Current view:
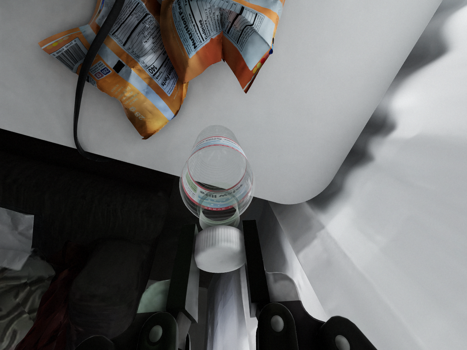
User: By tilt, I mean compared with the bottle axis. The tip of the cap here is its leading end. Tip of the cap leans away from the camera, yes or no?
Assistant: No
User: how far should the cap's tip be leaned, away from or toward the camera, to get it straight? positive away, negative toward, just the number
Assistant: +14.6°
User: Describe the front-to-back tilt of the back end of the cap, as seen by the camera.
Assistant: Leaning away from the camera
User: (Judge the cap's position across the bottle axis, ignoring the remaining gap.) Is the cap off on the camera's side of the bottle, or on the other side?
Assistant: the other side
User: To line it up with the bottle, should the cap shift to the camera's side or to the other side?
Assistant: the camera's side
